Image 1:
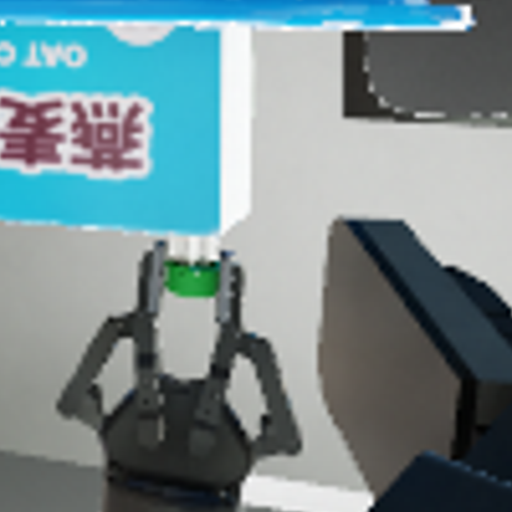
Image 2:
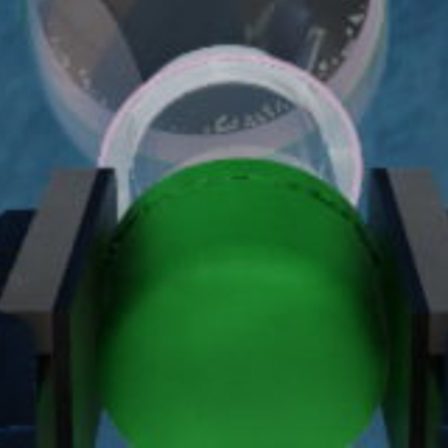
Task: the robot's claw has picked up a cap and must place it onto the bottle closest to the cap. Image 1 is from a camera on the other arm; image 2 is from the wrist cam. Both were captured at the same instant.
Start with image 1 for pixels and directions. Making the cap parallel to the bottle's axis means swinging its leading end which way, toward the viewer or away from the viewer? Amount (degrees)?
5 degrees away
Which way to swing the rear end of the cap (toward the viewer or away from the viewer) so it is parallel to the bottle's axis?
toward
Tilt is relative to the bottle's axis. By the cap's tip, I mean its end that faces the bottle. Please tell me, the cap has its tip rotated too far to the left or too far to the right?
Too far to the right.
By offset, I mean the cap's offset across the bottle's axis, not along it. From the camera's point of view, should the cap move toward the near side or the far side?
Toward the near side.
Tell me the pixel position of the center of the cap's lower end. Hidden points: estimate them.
[193, 261]
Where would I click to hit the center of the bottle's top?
[192, 258]
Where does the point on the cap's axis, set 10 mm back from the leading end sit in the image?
[191, 279]
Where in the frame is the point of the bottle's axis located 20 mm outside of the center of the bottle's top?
[192, 295]
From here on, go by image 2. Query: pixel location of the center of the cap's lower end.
[241, 276]
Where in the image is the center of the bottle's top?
[239, 247]
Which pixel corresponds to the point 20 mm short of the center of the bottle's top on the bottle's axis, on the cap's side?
[253, 353]
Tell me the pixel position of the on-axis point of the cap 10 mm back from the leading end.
[241, 335]
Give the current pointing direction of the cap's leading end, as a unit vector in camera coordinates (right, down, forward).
[-0.01, -0.34, 0.94]
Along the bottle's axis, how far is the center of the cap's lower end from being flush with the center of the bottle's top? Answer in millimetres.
2.0 mm
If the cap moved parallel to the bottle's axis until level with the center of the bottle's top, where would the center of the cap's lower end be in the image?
[240, 266]
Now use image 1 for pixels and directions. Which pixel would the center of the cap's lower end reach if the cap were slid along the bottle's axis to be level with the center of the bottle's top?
[193, 257]
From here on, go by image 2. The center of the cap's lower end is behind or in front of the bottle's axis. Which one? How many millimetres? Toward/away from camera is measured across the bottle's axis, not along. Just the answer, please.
2.4 mm behind
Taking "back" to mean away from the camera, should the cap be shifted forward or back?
forward
